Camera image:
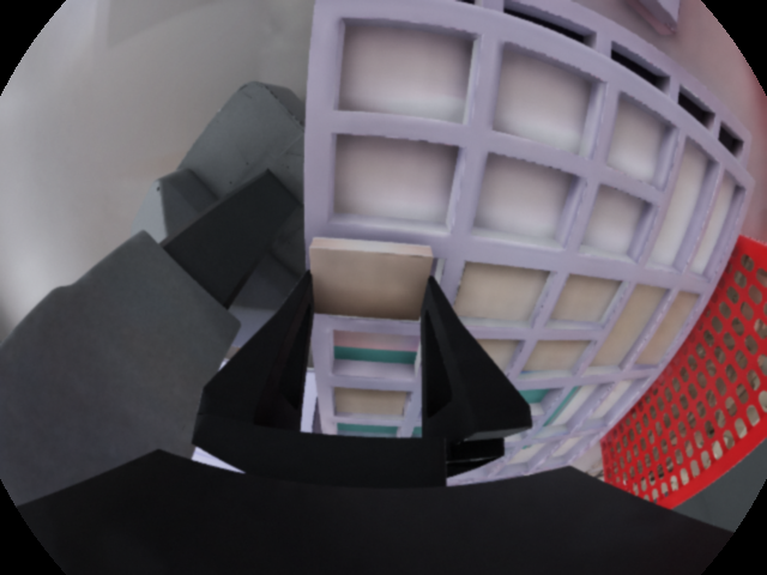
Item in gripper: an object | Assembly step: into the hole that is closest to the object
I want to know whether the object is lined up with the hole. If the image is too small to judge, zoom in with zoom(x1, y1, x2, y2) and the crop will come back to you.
zoom(170, 130, 460, 420)
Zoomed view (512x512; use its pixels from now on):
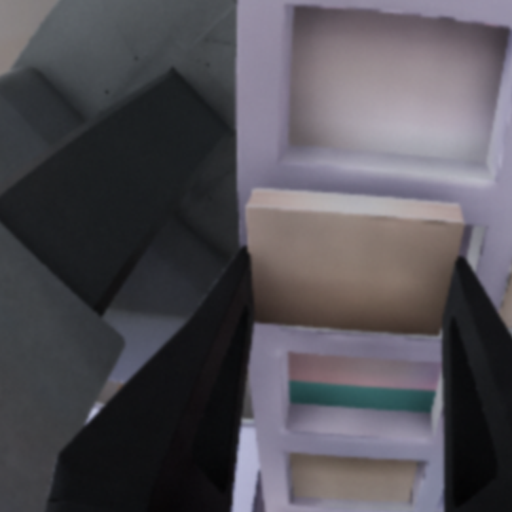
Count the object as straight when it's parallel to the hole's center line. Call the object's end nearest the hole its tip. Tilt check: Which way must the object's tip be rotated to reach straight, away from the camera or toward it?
The tip must be rotated 3.8° away from the camera.
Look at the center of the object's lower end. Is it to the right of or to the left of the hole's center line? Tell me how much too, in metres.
0.0071 m left
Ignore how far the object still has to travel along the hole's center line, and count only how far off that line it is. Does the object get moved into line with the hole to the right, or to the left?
right
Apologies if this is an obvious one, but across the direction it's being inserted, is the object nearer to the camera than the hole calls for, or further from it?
nearer
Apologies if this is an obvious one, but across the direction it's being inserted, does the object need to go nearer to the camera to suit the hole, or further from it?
further
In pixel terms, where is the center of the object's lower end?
(352, 255)
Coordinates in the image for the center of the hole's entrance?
(376, 281)
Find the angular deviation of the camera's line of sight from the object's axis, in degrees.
35.1
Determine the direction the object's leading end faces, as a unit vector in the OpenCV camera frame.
[0.00, -0.61, 0.79]
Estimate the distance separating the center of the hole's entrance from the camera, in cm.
15.0 cm
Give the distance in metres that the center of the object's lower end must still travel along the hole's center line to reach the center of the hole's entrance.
0.0039 m
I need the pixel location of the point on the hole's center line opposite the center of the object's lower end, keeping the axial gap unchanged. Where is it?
(376, 288)
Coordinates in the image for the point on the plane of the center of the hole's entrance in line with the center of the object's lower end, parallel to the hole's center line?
(352, 247)
